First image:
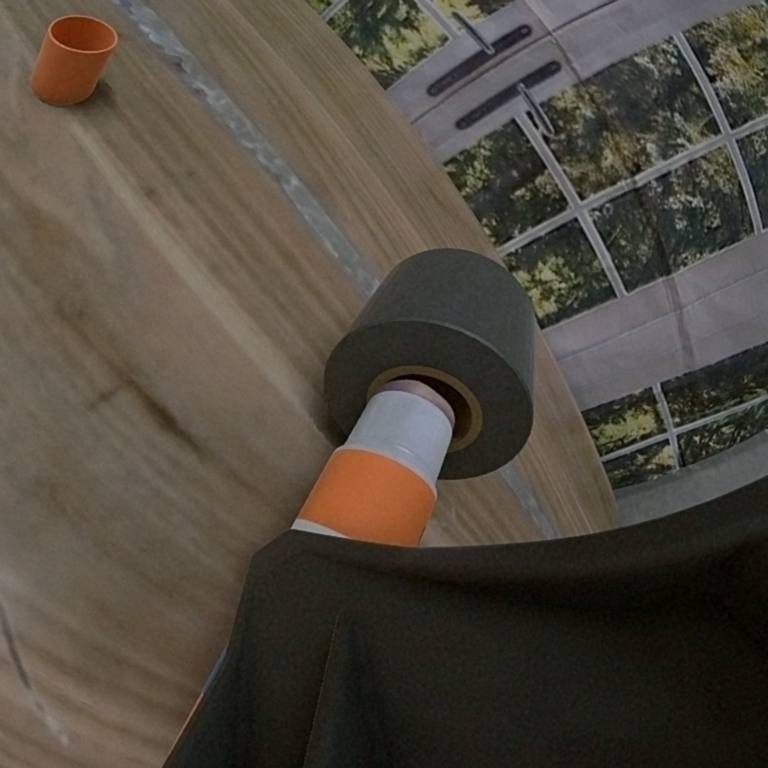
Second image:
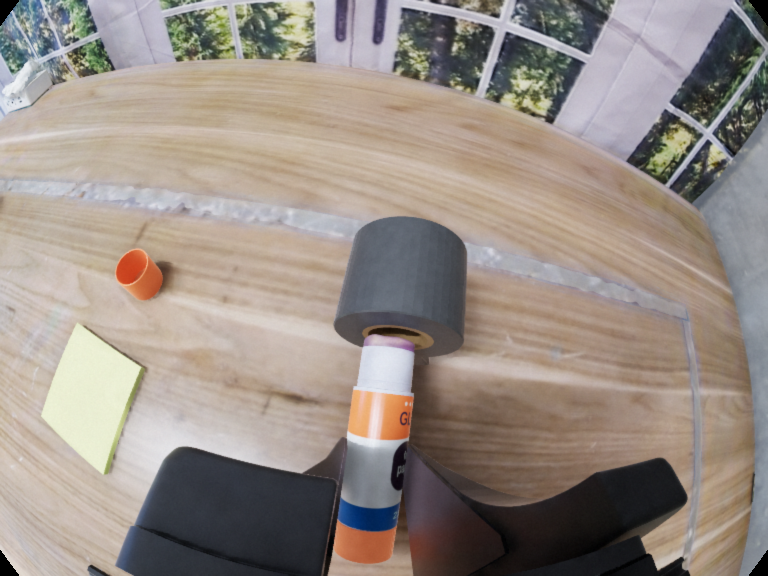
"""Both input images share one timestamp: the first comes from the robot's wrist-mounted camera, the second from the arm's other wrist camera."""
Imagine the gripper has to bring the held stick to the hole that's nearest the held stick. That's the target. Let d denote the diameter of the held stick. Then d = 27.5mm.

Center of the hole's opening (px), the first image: [423, 413]
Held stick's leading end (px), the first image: [415, 406]
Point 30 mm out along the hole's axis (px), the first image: [391, 500]
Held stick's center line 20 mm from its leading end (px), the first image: [389, 465]
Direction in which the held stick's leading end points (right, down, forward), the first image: [0.37, -0.70, 0.61]
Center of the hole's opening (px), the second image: [397, 338]
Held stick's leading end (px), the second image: [389, 338]
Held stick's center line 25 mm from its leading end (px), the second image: [383, 392]
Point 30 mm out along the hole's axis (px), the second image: [388, 401]
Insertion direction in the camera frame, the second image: [0.15, -0.88, 0.46]
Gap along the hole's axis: 1.0 mm
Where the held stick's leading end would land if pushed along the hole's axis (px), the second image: [390, 336]
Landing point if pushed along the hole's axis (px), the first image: [416, 404]
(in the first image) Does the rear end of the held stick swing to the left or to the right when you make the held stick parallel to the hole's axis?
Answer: Right
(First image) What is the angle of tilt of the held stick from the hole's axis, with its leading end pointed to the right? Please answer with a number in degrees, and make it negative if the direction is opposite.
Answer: 3
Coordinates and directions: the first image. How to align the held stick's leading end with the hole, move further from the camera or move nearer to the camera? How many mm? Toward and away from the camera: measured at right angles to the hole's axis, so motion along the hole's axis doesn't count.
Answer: 2.8 mm further
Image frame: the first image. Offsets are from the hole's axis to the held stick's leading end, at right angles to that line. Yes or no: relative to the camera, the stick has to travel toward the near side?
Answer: No
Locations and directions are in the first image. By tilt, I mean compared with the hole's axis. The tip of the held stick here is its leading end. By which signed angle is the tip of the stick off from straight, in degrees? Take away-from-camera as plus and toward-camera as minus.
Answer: -7°
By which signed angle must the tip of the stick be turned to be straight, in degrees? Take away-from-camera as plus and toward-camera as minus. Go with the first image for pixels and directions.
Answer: +7°
